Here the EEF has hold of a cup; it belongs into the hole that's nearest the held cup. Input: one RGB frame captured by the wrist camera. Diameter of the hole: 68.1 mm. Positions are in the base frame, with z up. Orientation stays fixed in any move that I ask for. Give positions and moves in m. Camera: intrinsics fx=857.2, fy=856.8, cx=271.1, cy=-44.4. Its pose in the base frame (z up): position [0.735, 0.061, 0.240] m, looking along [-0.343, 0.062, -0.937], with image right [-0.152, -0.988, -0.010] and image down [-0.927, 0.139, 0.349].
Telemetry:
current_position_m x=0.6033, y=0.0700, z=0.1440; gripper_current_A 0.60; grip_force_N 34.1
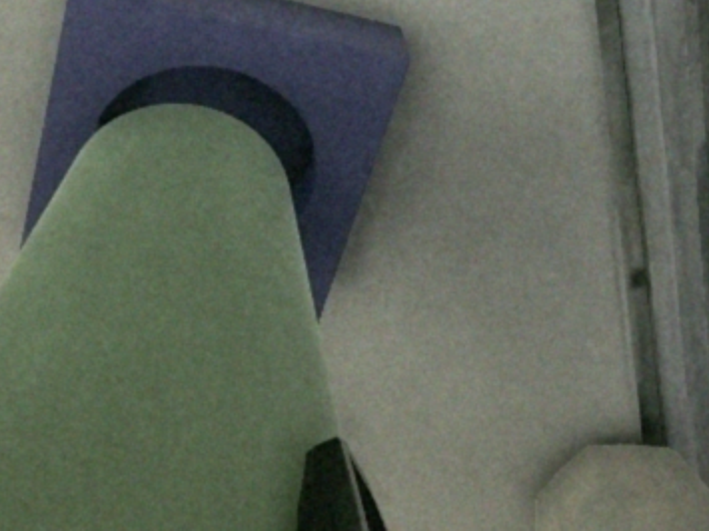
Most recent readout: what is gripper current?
0.60 A
